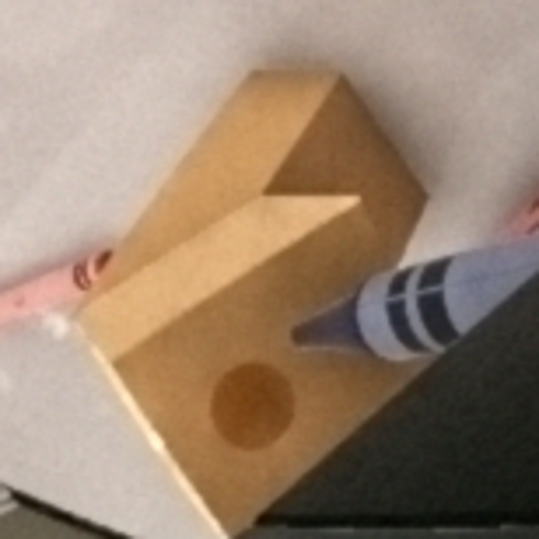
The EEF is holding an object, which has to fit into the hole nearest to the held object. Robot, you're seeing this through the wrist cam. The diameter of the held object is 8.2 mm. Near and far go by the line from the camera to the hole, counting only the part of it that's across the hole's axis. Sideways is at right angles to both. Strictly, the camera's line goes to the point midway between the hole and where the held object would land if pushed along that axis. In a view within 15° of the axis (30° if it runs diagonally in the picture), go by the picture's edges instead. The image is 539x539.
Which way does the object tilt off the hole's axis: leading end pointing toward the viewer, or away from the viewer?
Toward

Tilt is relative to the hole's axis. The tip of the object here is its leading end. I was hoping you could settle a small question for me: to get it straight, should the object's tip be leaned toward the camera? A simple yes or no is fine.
No

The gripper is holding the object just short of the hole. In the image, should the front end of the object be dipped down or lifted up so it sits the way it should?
up

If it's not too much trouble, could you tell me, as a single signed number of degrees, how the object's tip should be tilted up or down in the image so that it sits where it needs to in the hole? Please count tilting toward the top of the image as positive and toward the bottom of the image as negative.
+22°
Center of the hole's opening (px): [253, 406]
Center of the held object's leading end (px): [297, 336]
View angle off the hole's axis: 21°
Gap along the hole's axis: 7.2 mm
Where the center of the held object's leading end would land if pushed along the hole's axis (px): [276, 327]
